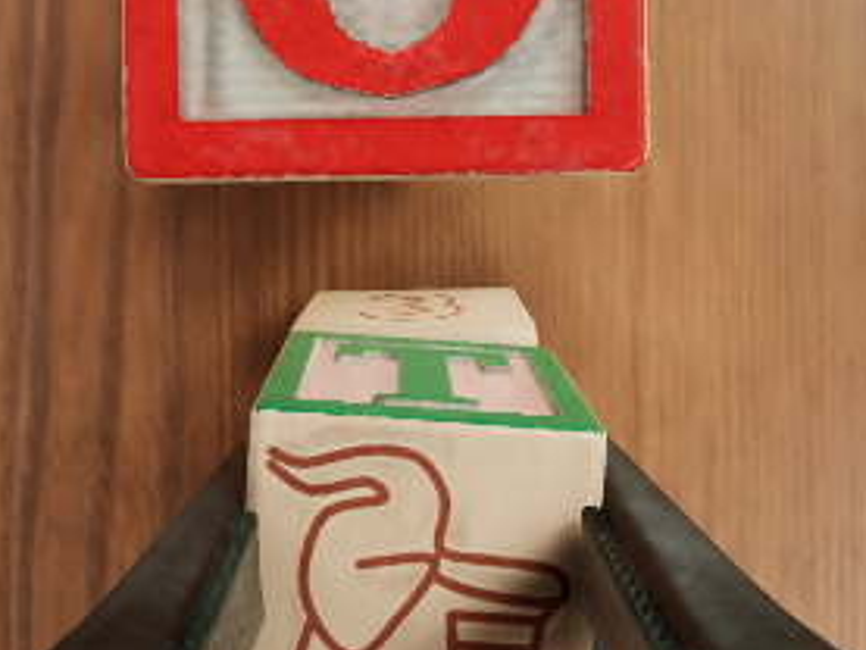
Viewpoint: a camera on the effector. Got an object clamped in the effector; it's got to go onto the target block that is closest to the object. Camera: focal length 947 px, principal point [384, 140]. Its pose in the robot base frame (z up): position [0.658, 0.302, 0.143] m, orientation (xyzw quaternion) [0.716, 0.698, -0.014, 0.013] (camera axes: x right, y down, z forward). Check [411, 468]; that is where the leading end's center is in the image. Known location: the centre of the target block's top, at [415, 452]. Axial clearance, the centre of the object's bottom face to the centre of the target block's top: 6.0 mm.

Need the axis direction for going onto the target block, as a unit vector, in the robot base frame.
[0.00, 0.00, -1.00]
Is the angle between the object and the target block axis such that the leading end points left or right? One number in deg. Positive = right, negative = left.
-1
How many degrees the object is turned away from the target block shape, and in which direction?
5° clockwise
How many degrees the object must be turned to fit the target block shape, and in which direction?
5° counterclockwise
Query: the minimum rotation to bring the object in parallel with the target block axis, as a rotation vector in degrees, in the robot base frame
[1, -1, 0]
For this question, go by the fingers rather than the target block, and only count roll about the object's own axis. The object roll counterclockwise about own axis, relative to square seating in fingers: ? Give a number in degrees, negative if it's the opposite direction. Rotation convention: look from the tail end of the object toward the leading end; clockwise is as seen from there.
-6
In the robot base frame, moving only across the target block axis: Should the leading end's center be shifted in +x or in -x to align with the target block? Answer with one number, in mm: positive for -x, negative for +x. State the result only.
-0.1
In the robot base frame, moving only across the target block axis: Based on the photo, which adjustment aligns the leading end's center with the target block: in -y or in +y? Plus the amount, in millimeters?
+y, 0.3 mm
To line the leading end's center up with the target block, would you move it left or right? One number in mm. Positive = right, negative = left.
0.3
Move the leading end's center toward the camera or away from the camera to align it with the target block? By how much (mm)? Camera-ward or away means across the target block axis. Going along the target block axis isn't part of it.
away, 0.1 mm
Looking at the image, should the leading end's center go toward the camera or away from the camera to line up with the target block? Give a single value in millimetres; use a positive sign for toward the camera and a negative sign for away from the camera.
-0.1
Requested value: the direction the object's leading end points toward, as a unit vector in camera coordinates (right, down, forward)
[0.01, -0.02, 1.00]
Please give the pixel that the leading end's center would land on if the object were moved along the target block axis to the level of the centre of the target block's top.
[412, 451]
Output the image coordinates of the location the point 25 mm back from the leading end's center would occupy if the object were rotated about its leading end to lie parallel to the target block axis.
[409, 568]
